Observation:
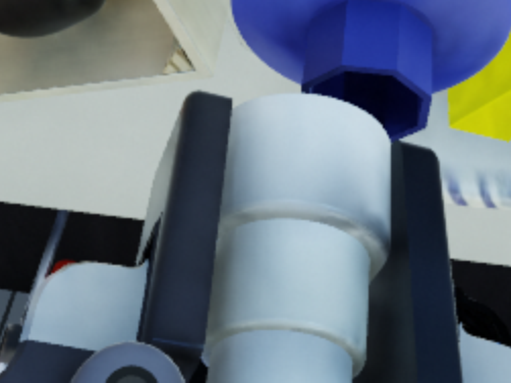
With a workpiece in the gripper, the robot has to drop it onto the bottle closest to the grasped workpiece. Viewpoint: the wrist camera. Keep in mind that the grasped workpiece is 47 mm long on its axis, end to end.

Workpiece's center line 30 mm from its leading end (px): [284, 353]
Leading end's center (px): [301, 146]
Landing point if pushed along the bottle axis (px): [307, 94]
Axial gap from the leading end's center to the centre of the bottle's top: 9.6 mm
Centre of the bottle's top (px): [365, 107]
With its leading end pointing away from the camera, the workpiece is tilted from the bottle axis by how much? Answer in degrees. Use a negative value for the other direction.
1
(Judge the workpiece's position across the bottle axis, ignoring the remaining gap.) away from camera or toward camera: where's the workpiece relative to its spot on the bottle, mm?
toward camera, 2.0 mm
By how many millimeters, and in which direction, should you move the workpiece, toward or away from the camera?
2.0 mm away from the camera
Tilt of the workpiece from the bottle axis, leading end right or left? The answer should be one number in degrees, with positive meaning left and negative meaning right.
2
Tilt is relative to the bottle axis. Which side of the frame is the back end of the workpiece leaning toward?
Right
